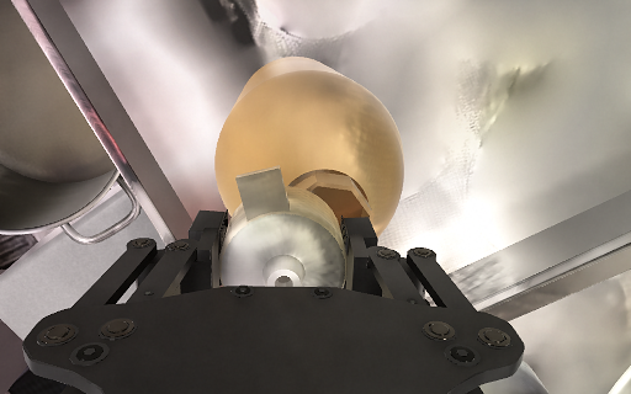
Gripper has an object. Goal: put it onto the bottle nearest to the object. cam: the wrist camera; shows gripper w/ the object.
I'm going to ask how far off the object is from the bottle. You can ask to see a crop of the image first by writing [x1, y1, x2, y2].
[140, 50, 460, 370]
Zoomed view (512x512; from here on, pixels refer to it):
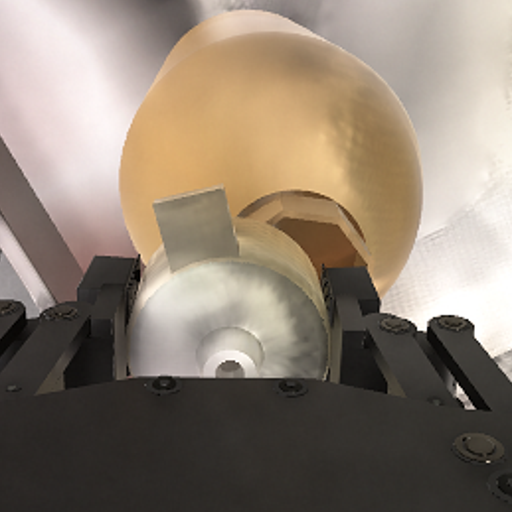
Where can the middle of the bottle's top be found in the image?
(300, 280)
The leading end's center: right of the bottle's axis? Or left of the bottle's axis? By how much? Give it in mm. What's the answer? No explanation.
left, 15 mm
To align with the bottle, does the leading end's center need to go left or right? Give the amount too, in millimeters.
right, 15 mm
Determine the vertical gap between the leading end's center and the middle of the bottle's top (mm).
4 mm
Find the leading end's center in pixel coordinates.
(230, 302)
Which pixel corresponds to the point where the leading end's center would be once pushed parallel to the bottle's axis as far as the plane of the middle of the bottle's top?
(230, 294)
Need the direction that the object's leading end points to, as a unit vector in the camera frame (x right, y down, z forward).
[-0.06, -0.33, 0.94]
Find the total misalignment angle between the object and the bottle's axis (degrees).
1°
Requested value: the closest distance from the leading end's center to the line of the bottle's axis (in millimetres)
15 mm
